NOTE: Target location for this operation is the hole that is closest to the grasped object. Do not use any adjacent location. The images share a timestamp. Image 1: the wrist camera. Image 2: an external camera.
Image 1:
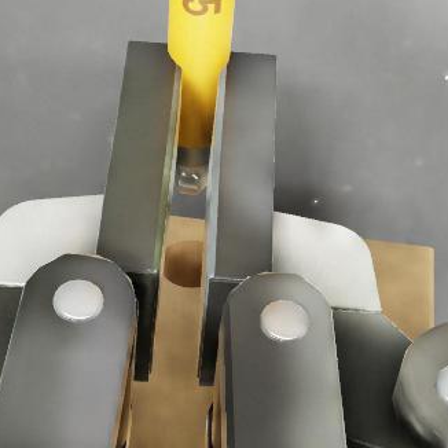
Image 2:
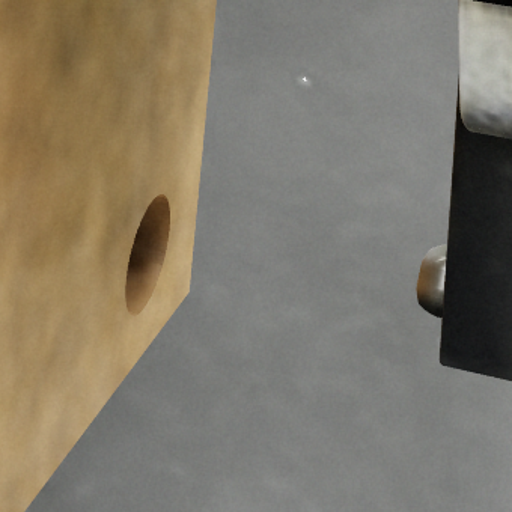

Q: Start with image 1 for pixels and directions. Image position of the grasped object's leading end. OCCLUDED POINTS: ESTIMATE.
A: x=190, y=184

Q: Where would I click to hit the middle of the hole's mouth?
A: x=191, y=263

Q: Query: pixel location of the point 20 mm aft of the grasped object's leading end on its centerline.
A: x=196, y=81

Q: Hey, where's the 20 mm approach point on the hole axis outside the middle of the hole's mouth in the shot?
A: x=195, y=171

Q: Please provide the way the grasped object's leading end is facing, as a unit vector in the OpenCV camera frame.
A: [-0.11, 0.67, 0.74]

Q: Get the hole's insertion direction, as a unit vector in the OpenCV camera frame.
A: [-0.10, 0.71, 0.70]

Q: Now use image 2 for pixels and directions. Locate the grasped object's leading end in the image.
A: x=423, y=276

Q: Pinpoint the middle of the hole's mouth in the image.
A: x=148, y=255

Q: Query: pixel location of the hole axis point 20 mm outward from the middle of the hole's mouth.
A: x=397, y=319

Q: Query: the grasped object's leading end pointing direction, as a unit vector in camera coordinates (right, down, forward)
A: [-0.94, -0.22, 0.25]

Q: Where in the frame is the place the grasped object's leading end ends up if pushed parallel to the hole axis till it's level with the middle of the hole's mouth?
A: x=153, y=208

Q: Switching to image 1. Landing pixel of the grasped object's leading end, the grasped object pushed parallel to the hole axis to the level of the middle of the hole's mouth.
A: x=185, y=283

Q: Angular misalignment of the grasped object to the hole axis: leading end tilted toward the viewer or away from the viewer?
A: away

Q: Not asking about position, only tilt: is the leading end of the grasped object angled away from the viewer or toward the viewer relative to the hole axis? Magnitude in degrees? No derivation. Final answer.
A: 3 deg away

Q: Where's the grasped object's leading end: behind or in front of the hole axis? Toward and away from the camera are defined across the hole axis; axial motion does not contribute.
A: in front

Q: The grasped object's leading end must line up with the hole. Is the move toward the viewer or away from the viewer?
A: away

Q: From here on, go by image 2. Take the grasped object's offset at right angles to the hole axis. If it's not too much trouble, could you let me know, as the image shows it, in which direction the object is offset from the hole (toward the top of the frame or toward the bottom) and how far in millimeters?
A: Toward the top of the frame, 3.5 mm
